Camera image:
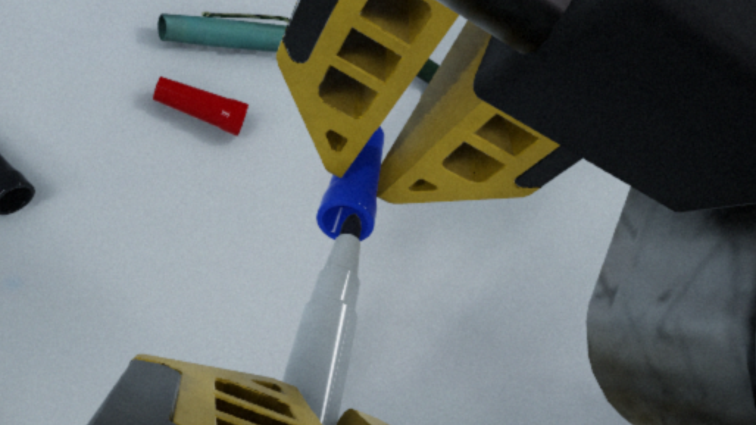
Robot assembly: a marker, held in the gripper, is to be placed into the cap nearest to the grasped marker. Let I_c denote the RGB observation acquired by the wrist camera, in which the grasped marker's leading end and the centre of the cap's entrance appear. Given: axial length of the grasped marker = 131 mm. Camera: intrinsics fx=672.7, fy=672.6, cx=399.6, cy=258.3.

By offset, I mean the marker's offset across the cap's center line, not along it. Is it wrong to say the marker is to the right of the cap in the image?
No

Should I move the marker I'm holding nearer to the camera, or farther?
I should move it farther.
